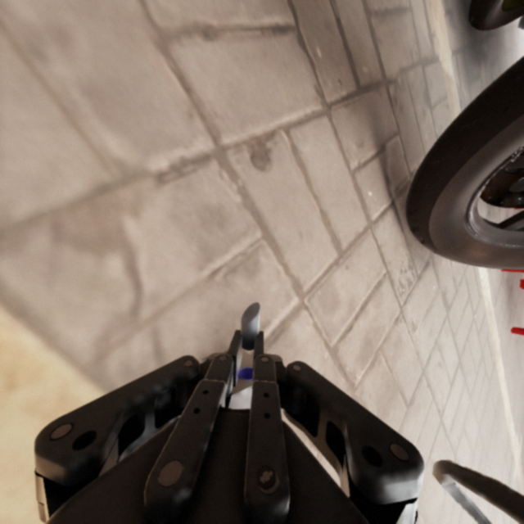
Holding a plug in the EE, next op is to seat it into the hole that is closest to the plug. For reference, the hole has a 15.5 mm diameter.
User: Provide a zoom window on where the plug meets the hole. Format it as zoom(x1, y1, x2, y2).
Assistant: zoom(190, 290, 310, 410)
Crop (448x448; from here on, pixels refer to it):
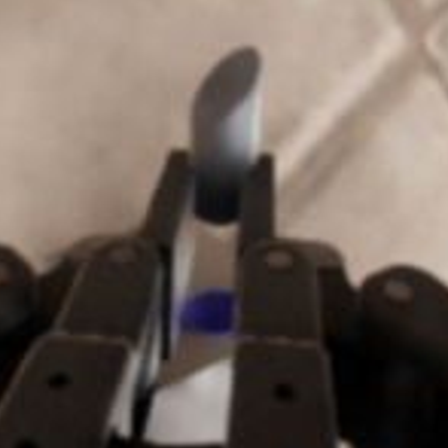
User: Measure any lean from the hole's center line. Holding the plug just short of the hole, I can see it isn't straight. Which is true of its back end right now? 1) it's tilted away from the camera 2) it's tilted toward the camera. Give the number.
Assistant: 2
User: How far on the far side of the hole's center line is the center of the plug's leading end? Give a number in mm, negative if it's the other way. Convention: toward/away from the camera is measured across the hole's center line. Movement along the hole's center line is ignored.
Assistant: -1.6
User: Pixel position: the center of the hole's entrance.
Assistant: (217, 311)
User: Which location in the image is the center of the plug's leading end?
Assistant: (219, 210)
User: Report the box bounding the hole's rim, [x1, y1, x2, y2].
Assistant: [182, 291, 251, 333]
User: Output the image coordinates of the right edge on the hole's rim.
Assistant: (252, 312)
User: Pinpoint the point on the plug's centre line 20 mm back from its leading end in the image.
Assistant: (223, 126)
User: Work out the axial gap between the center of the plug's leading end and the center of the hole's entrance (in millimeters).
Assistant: 23.1
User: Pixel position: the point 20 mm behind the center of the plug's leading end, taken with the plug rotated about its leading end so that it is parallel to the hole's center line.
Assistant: (224, 119)
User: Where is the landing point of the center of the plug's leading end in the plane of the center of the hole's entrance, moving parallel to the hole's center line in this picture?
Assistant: (214, 316)
